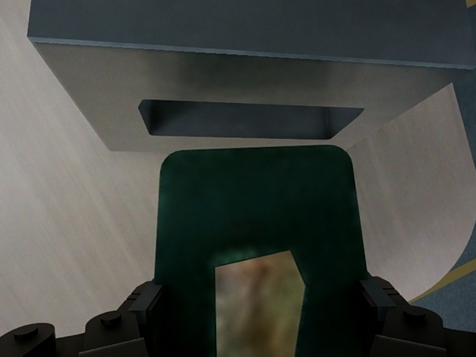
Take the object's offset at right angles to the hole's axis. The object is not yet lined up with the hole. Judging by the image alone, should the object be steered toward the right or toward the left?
Toward the left
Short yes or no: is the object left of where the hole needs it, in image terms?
No
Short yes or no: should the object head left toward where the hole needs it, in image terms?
Yes
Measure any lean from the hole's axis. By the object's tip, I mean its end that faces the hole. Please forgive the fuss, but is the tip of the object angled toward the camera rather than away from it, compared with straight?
No
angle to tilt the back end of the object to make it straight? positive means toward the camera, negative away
-7.9°
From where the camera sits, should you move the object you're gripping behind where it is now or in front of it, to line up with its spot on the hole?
In front
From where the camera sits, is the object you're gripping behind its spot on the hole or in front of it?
Behind
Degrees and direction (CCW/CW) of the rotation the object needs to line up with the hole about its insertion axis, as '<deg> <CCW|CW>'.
12.7 CW
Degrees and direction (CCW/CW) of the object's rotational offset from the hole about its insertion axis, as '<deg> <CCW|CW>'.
12.7 CCW
